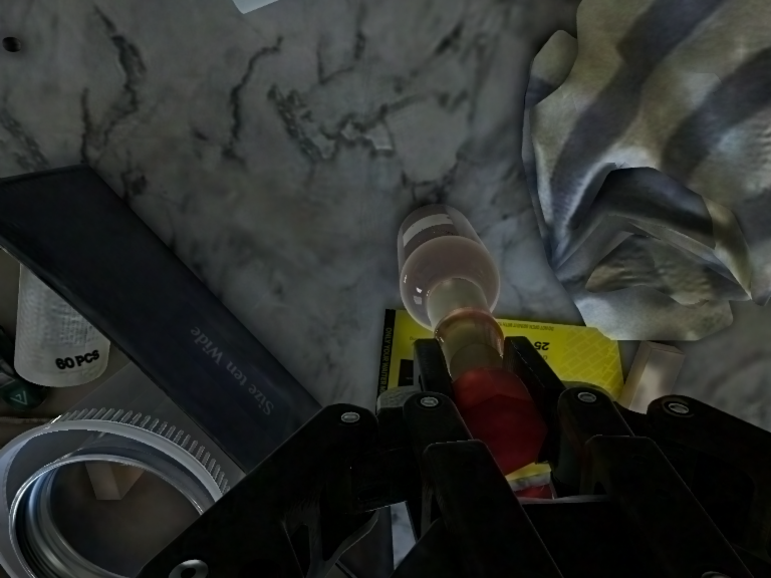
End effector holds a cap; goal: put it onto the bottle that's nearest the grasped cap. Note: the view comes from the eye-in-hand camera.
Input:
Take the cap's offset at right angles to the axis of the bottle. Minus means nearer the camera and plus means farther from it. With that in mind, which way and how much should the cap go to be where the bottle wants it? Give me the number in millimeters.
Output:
+6.8 mm

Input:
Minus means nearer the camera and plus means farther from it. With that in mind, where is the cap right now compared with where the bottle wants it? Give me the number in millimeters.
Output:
-6.8 mm

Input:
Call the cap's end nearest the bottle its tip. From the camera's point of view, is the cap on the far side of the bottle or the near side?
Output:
The near side

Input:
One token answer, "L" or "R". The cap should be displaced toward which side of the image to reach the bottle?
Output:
R

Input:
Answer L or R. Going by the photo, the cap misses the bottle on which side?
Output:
L

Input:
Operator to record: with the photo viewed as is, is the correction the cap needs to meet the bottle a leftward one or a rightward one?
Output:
Rightward

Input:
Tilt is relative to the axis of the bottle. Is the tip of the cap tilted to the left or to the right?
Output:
The tip is tilted to the left.

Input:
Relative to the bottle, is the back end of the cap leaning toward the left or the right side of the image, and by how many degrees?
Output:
Toward the right side, 4 degrees
